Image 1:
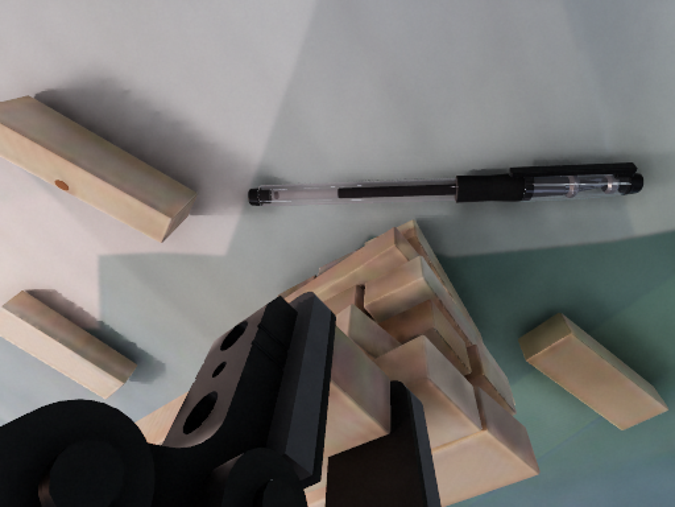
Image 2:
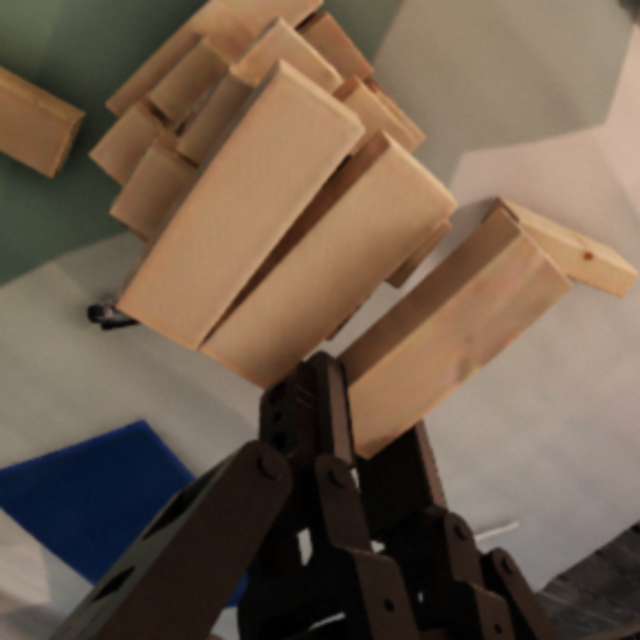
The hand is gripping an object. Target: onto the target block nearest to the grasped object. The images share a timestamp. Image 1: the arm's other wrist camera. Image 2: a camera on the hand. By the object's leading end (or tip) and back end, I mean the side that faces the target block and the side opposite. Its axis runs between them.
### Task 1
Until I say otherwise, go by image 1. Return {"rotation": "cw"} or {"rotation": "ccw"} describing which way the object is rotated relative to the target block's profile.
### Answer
{"rotation": "cw"}

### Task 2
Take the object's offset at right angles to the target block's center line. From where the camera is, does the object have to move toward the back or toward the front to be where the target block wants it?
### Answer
back

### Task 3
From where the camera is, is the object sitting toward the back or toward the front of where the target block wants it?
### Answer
front

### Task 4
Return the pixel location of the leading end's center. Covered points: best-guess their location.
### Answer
(246, 403)

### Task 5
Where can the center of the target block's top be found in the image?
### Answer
(341, 451)

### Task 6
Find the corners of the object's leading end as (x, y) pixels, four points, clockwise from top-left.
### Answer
(129, 424), (323, 310), (391, 377), (194, 466)

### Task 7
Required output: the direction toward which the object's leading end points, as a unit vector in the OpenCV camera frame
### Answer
[0.10, -0.52, 0.85]

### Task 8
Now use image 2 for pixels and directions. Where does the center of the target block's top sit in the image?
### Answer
(322, 283)

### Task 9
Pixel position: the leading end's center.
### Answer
(424, 327)

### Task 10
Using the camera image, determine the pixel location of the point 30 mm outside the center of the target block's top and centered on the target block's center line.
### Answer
(337, 356)

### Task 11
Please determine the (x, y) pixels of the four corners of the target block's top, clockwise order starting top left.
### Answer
(391, 141), (462, 206), (268, 395), (194, 350)

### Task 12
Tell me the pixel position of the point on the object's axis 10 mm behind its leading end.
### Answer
(433, 350)

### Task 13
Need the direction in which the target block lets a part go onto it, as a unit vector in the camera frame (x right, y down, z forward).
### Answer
[-0.19, -0.37, 0.91]

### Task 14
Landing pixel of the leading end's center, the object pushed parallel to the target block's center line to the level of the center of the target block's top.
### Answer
(423, 325)

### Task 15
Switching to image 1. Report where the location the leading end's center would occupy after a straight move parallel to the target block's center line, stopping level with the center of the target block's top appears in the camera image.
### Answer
(248, 400)

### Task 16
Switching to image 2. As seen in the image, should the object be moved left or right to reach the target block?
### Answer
Left
